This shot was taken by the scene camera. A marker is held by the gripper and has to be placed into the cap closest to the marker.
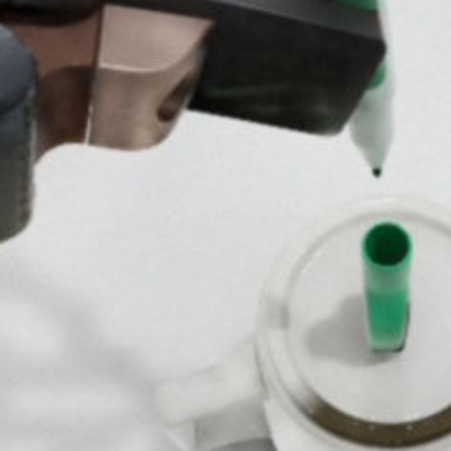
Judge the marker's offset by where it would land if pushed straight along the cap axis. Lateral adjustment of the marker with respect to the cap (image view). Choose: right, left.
Right

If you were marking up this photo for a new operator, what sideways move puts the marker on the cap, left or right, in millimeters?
Right, 1.6 mm

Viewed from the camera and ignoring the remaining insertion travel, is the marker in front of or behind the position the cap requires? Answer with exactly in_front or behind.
behind

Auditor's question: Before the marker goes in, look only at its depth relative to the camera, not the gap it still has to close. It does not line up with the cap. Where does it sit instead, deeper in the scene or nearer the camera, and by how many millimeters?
Deeper in the scene, 6.6 mm

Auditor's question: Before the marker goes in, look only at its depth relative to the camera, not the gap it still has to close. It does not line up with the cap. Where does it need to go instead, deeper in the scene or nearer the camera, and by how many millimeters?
Nearer the camera, 6.6 mm

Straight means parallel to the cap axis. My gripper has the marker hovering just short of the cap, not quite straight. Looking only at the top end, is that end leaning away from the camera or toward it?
Away from the camera.

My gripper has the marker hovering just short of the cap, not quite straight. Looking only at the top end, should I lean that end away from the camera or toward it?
Toward the camera.

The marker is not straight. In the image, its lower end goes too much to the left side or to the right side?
right

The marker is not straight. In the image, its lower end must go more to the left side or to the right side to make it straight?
left
